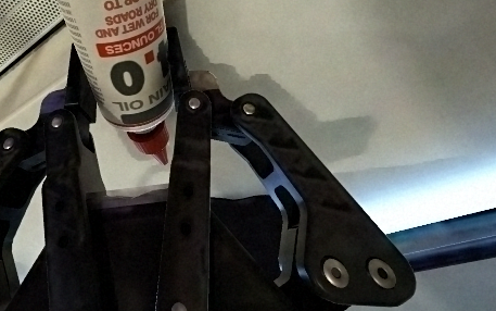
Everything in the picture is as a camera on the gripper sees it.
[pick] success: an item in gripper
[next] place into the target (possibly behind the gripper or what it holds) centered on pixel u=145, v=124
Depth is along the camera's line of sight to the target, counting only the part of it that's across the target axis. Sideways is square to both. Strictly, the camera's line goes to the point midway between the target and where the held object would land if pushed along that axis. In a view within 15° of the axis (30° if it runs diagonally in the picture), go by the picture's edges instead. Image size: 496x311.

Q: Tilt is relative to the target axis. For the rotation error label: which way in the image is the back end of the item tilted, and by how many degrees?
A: Right, 9°
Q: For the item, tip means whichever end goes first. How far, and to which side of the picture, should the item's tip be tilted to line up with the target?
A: 9° to the right
